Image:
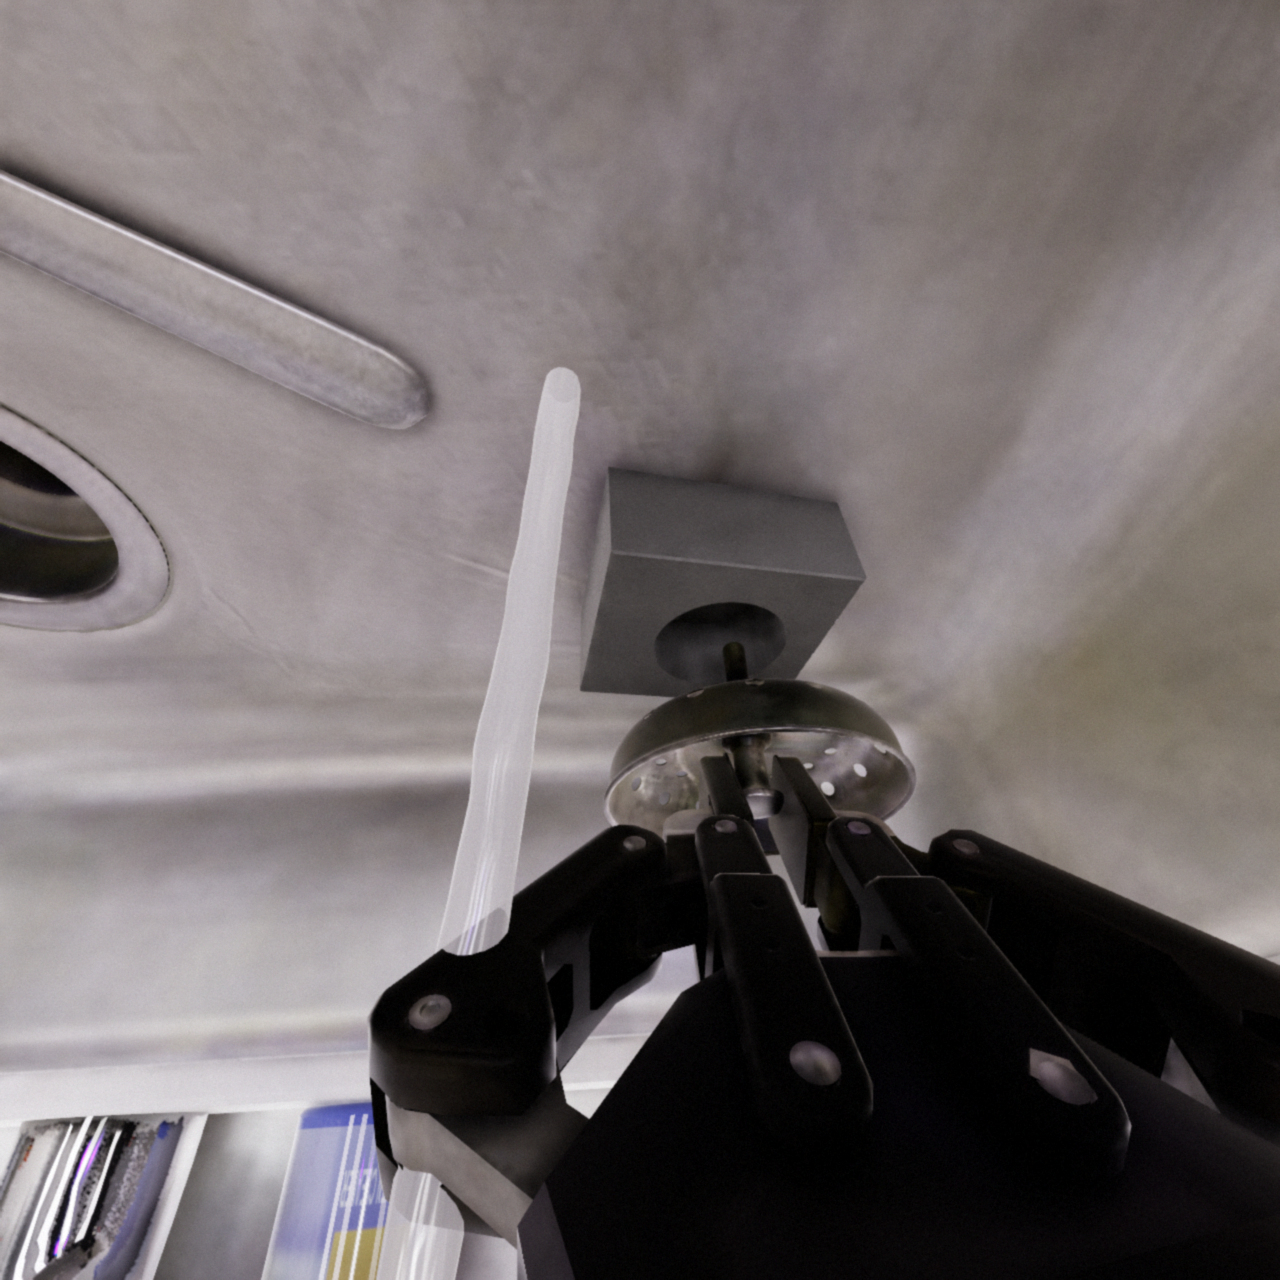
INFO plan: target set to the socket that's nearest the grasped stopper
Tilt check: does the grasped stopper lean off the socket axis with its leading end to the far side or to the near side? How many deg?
far side, 1 deg

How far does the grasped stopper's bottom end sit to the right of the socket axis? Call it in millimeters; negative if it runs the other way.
4.0

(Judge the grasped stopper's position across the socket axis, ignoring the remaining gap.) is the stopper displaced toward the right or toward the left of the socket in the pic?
toward the right

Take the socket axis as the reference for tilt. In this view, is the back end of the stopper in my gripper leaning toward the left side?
Yes

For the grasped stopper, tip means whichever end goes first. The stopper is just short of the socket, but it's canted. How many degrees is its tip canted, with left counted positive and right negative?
-2°

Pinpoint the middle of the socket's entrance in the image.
(719, 646)

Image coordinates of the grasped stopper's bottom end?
(732, 646)

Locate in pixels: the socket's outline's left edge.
(654, 657)

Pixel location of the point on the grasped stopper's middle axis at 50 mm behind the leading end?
(754, 799)

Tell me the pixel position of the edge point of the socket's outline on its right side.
(786, 634)

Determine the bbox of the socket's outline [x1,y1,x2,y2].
[653, 602, 786, 683]

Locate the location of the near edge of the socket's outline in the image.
(711, 604)

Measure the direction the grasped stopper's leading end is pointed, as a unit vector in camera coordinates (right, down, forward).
[-0.02, -0.78, 0.62]

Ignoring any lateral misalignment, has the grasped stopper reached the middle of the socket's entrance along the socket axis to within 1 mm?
yes

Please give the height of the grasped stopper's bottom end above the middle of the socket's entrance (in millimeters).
0.7 mm

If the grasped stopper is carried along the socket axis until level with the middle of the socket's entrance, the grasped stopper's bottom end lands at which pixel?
(732, 644)
